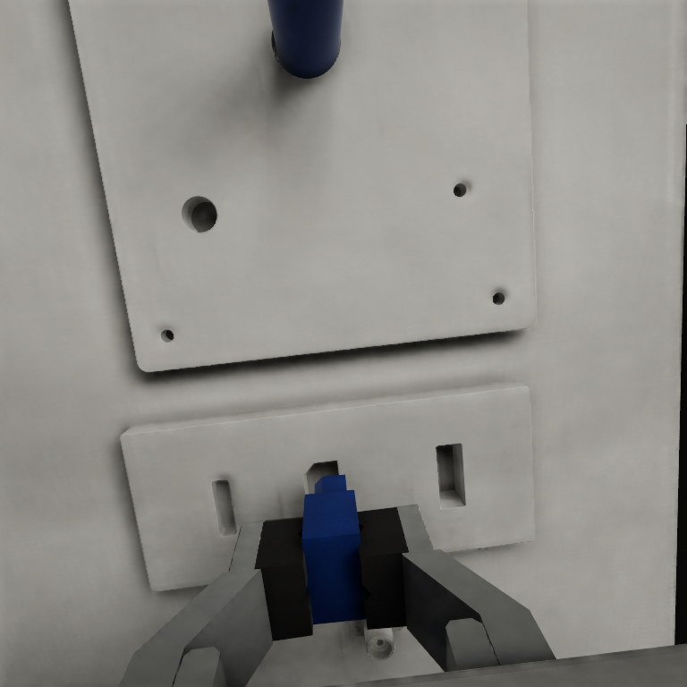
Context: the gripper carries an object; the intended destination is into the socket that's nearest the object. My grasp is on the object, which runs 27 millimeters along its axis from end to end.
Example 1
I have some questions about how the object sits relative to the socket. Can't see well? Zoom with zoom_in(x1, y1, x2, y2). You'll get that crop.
zoom_in(260, 420, 450, 610)
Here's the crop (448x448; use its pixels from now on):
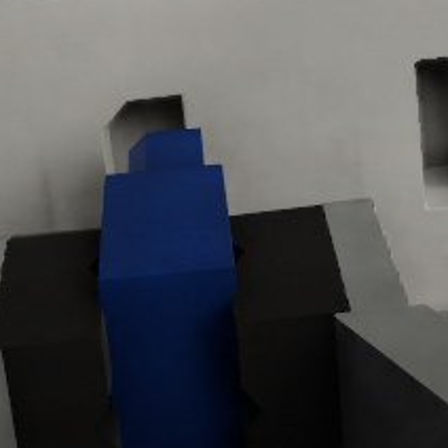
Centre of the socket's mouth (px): (148, 171)
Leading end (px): (170, 197)
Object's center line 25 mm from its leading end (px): (176, 363)
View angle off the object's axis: 34 degrees
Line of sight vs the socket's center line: 28 degrees
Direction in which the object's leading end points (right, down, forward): [-0.05, -0.24, 0.97]
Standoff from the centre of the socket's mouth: 1.0 cm
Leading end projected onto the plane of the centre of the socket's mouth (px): (167, 154)
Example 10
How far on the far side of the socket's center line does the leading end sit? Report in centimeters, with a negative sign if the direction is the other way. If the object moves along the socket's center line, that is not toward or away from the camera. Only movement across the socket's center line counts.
-0.2
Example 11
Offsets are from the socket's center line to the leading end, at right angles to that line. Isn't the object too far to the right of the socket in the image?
Yes
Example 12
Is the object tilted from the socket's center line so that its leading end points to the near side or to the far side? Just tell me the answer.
Near side
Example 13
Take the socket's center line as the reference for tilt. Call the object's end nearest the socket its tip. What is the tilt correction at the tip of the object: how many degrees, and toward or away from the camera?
4° away from the camera
